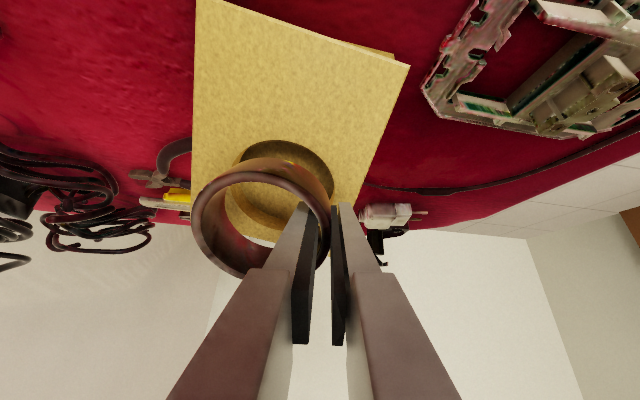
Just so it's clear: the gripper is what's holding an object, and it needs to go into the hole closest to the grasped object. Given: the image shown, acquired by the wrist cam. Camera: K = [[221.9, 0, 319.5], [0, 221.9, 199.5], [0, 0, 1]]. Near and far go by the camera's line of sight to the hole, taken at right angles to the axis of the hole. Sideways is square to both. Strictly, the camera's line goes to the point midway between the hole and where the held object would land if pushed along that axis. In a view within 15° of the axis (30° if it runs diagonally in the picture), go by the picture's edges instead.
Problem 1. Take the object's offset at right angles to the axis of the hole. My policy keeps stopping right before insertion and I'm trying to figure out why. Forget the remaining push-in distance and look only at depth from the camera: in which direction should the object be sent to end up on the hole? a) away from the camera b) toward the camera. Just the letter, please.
b
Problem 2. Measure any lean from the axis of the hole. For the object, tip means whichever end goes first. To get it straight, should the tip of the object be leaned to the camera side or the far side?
Lean it 3° to the camera side.
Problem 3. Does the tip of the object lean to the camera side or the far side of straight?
It leans to the far side, by 3°.
